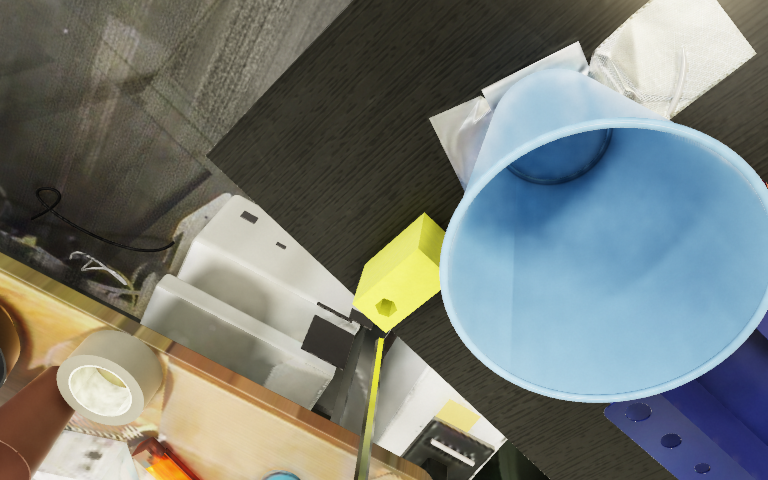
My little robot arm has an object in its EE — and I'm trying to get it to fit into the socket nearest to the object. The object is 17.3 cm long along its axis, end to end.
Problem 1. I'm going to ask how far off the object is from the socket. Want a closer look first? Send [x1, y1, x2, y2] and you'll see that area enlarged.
[310, 270, 450, 410]
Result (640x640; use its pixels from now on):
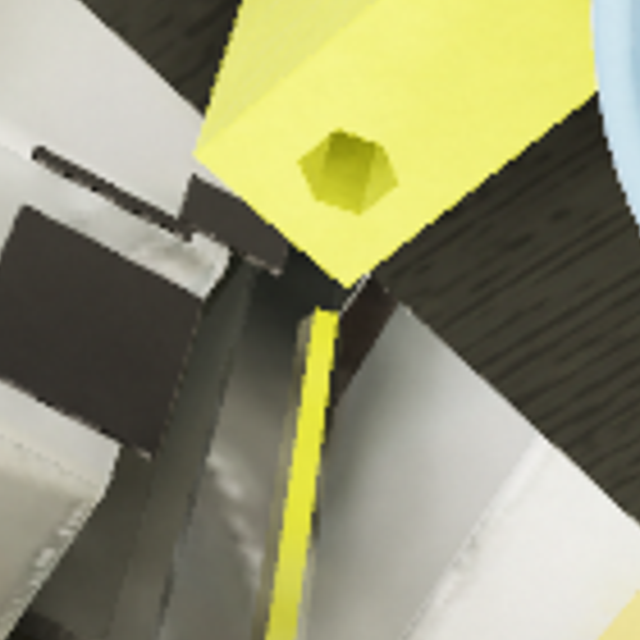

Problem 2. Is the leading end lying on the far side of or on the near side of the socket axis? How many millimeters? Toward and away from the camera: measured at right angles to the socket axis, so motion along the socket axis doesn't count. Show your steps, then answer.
Leading end at [322, 325], socket at [348, 172]
Gap along the axis ≈ 15.5 mm
Pushed straight in, it lands at [342, 238]
Its miss has a component of 65.3 px to the far side
Scale that way ≈ 7.61 px/mm
Offset = 65.3 / 7.61 = 8.6 mm
So: Far side, 8.6 mm

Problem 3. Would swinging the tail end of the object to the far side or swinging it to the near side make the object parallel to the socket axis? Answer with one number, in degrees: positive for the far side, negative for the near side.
+8

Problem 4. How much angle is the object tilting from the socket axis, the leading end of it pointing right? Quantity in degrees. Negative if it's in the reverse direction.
-1
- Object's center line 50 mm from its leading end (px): [266, 606]
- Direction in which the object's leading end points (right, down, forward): [0.09, -0.33, 0.94]
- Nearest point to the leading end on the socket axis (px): [328, 257]
